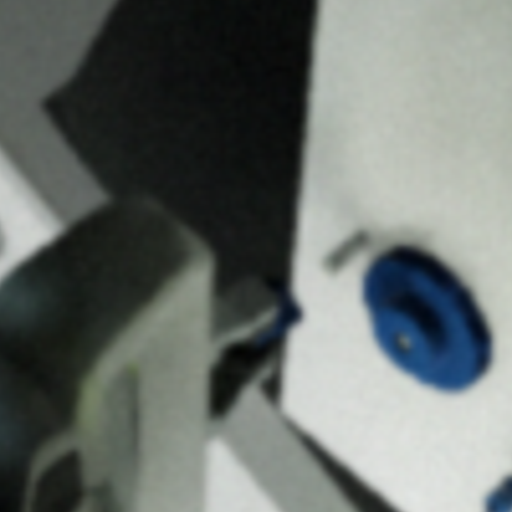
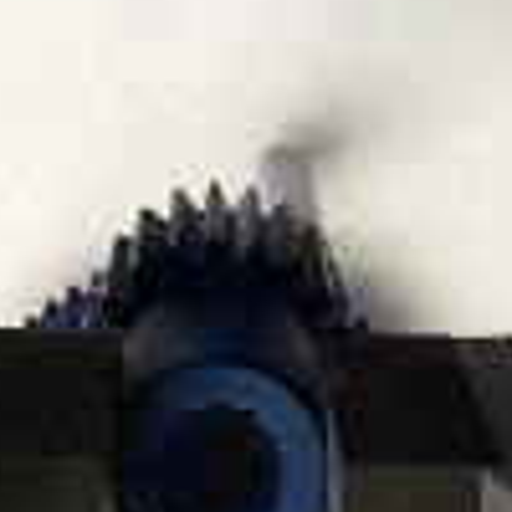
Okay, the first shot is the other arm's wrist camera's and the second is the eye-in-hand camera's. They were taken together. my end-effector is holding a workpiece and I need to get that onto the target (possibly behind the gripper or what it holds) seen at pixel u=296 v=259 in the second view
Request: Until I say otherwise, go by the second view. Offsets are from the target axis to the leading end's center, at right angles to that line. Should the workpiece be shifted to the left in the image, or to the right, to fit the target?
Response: It should be shifted to the right.
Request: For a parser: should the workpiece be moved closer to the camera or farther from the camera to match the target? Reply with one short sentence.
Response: It should be moved farther from the camera.
